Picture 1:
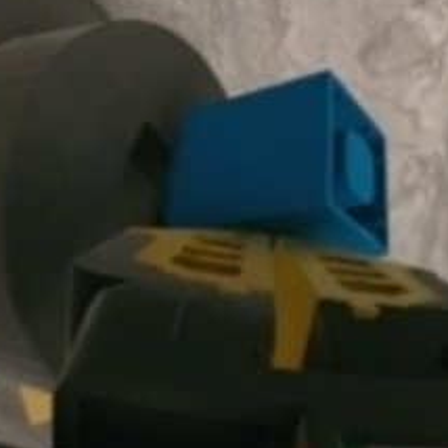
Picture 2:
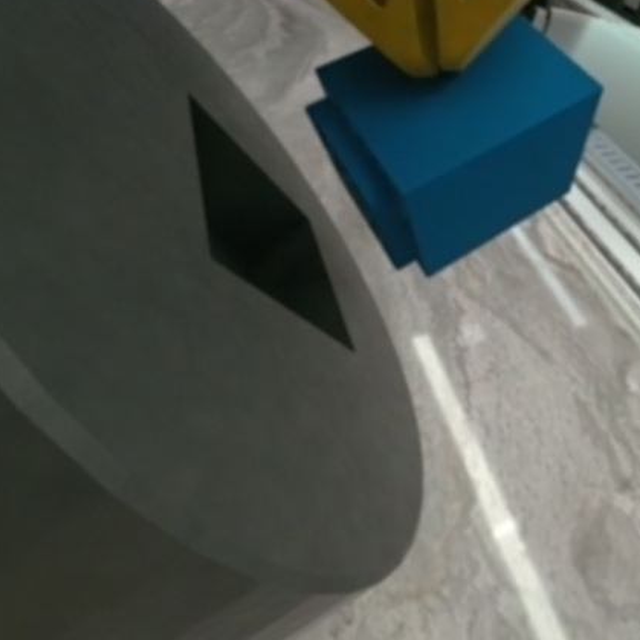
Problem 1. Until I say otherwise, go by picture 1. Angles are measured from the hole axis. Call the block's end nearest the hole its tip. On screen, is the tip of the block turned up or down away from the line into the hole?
down

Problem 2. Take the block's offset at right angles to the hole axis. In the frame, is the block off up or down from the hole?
up

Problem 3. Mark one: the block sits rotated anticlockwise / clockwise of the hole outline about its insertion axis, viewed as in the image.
anticlockwise
